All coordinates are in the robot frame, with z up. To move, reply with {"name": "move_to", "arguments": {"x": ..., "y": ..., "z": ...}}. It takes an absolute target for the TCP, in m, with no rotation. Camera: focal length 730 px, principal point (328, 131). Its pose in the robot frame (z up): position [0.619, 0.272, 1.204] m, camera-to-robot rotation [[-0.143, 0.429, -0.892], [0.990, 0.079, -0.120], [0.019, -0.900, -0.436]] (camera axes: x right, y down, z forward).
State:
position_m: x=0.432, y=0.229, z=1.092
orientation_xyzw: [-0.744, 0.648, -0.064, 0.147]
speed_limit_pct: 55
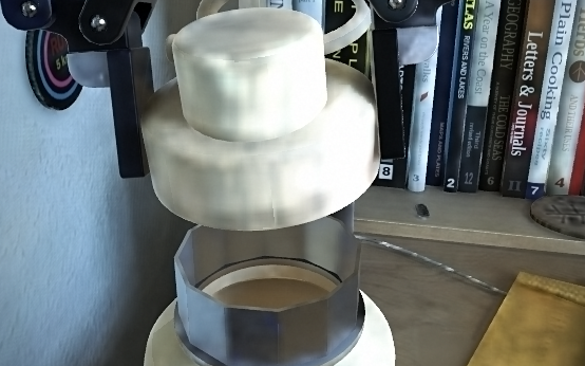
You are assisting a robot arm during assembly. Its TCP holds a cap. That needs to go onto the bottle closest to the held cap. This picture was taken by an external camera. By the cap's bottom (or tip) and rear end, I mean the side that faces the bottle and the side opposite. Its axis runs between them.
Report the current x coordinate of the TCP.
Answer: 0.432
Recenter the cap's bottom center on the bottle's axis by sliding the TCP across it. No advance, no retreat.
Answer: {"name": "move_to", "arguments": {"x": 0.426, "y": 0.228, "z": 1.092}}
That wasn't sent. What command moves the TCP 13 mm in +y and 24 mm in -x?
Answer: {"name": "move_to", "arguments": {"x": 0.408, "y": 0.242, "z": 1.092}}
